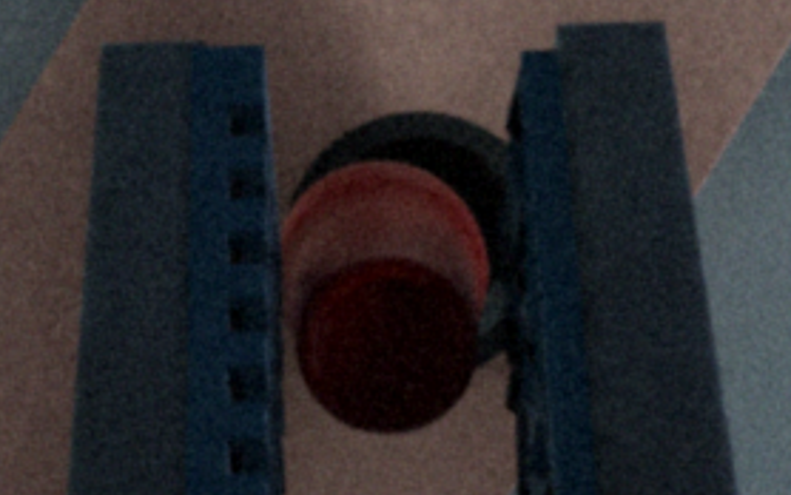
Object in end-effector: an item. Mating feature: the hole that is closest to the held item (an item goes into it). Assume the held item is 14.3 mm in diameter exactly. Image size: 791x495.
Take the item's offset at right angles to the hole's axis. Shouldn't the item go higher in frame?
Yes
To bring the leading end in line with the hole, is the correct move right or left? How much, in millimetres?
Right, 2.9 mm
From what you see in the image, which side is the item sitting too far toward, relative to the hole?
The left
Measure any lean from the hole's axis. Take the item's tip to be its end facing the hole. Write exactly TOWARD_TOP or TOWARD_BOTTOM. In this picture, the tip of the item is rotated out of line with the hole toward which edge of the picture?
TOWARD_TOP
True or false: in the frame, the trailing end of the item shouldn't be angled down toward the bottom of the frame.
True
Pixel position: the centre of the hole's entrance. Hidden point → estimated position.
[418, 246]
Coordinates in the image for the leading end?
[380, 263]
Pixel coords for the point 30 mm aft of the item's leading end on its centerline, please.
[386, 341]
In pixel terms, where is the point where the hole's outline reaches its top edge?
[418, 136]
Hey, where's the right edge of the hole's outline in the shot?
[529, 246]
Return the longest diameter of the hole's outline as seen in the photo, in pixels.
220 px
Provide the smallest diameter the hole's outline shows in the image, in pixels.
216 px
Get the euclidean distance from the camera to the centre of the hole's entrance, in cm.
18.0 cm
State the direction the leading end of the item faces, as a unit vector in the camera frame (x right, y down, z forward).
[0.09, -0.07, 0.99]
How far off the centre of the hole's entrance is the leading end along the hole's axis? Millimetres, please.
Can't tell exactly from nearly end-on: probably 0 to 14 mm. A look from the side would help.
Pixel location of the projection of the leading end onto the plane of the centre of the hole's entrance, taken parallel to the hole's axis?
[377, 254]
